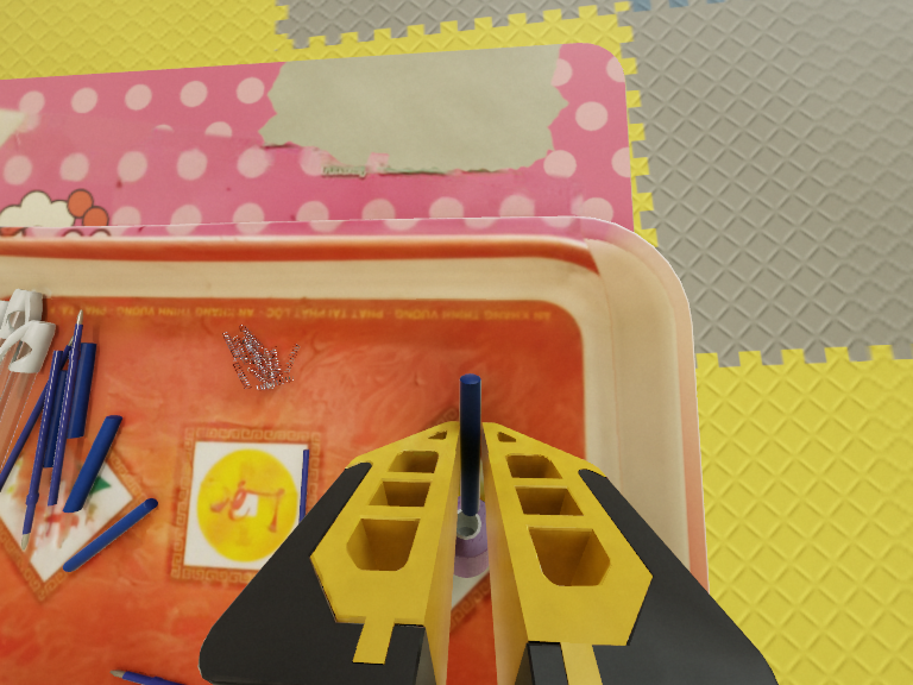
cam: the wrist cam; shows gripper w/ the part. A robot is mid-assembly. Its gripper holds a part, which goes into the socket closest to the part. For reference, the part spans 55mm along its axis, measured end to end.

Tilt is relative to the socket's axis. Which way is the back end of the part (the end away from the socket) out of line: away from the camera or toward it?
Away from the camera
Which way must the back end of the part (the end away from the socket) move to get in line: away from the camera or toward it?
Toward it
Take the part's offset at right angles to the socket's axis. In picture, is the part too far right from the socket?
Yes
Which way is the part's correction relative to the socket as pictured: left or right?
Left
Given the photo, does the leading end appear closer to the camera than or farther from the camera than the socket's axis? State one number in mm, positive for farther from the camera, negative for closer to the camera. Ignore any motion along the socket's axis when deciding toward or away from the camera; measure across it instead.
-2.5
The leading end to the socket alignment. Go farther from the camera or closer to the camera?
farther
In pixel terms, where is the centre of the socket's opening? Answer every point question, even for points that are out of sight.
(466, 523)
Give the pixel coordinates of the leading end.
(470, 508)
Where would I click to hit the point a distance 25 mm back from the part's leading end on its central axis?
(470, 455)
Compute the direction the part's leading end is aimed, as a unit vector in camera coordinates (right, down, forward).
[0.02, 0.94, 0.35]
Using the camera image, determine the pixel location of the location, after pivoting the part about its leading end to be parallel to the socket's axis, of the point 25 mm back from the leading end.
(470, 460)
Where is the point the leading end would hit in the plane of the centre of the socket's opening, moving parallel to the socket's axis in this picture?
(469, 529)
